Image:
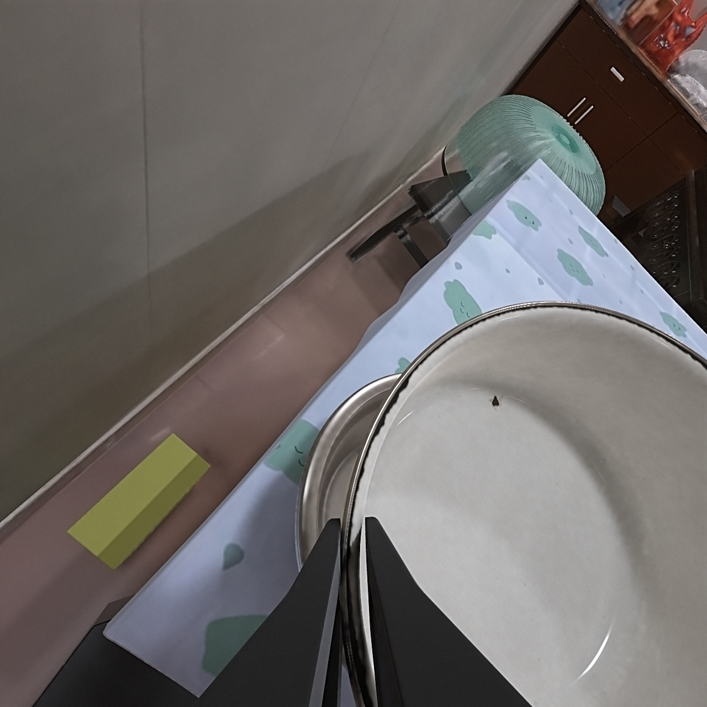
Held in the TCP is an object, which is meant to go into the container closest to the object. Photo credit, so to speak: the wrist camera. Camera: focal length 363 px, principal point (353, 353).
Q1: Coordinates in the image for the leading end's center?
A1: (493, 530)
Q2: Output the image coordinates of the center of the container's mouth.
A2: (446, 515)
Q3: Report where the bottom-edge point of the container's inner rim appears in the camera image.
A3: (466, 699)
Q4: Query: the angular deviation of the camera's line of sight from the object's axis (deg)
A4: 30.1°
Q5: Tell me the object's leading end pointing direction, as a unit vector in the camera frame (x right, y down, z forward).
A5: [-0.18, 0.33, 0.93]
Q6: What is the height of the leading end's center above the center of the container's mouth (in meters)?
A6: 0.0489 m
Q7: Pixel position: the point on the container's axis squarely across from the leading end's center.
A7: (511, 512)
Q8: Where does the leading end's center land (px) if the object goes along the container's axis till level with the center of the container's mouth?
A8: (429, 529)
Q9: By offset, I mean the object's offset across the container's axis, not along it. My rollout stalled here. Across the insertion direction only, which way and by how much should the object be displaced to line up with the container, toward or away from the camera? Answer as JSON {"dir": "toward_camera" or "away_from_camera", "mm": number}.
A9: {"dir": "away_from_camera", "mm": 13.6}
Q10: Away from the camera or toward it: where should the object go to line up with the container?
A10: Away from it
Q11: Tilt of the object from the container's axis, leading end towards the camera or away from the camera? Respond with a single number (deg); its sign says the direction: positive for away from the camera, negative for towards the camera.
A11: 15.3
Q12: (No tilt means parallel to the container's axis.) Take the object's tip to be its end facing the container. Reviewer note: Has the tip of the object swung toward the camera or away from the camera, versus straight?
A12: The tip has swung 15.3° away from the camera.
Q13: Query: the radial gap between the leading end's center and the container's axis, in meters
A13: 0.0155 m
